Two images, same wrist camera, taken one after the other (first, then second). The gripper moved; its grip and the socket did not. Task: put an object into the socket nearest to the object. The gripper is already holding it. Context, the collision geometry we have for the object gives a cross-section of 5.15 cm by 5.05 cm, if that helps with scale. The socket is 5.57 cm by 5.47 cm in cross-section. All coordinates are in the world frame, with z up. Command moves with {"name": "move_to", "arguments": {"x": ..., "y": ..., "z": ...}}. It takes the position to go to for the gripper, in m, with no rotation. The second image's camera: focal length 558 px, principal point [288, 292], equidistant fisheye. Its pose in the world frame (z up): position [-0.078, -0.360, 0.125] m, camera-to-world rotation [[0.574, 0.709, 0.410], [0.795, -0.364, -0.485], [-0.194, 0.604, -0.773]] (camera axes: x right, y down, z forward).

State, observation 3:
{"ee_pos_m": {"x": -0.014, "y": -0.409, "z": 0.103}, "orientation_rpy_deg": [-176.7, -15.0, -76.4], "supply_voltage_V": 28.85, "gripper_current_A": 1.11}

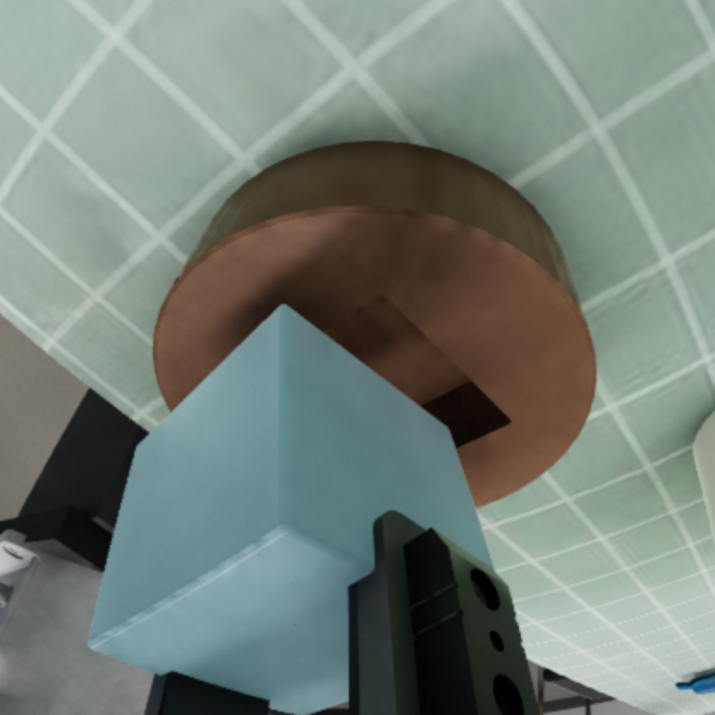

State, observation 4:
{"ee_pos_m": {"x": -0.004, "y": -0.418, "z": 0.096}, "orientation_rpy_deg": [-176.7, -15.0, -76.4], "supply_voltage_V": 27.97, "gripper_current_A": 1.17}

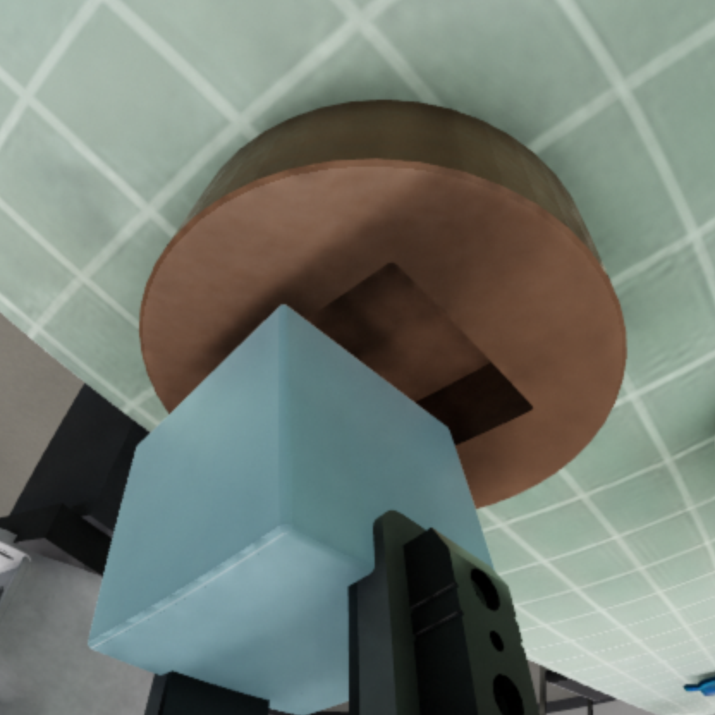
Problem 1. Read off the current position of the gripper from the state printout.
{"x": -0.004, "y": -0.418, "z": 0.096}
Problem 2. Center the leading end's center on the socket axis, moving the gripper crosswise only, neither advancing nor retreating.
{"name": "move_to", "arguments": {"x": 0.006, "y": -0.403, "z": 0.096}}
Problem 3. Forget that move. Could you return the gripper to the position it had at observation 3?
{"name": "move_to", "arguments": {"x": -0.014, "y": -0.409, "z": 0.103}}
